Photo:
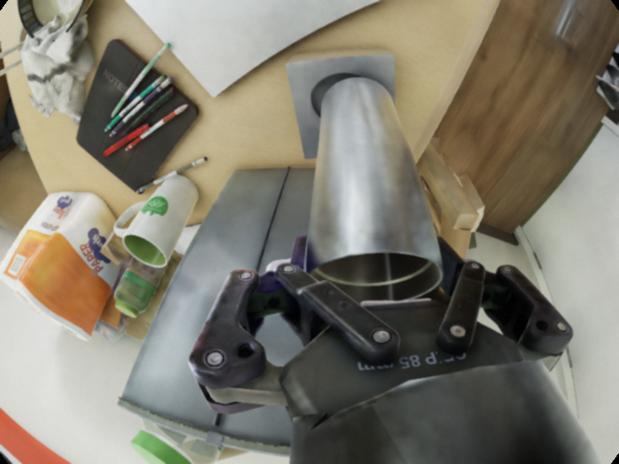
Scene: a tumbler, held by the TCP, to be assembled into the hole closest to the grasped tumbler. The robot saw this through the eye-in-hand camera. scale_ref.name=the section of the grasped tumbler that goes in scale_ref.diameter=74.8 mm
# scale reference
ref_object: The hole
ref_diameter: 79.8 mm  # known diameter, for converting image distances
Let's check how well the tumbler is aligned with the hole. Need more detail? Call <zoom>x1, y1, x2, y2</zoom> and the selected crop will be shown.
<zoom>140, 0, 500, 360</zoom>
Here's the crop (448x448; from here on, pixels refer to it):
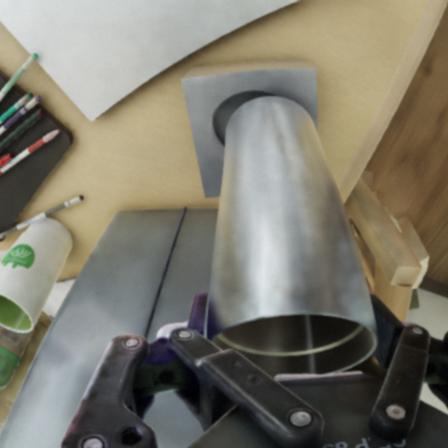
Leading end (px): (270, 135)
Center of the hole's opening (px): (255, 134)
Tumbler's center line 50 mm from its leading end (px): (275, 169)
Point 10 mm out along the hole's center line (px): (255, 138)
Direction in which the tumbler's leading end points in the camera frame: [0.07, -0.84, 0.55]
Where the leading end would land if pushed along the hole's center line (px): (270, 132)

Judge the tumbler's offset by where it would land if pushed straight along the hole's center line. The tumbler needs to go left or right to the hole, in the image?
Left

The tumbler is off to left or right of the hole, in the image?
Right

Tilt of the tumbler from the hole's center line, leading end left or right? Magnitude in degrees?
Left, 0.9°

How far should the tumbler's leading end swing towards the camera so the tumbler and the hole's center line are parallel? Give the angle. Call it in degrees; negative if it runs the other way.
-9.0

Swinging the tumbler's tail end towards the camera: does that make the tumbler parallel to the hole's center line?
Yes

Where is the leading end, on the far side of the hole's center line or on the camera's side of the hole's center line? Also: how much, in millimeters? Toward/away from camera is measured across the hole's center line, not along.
Camera's side, 1.3 mm
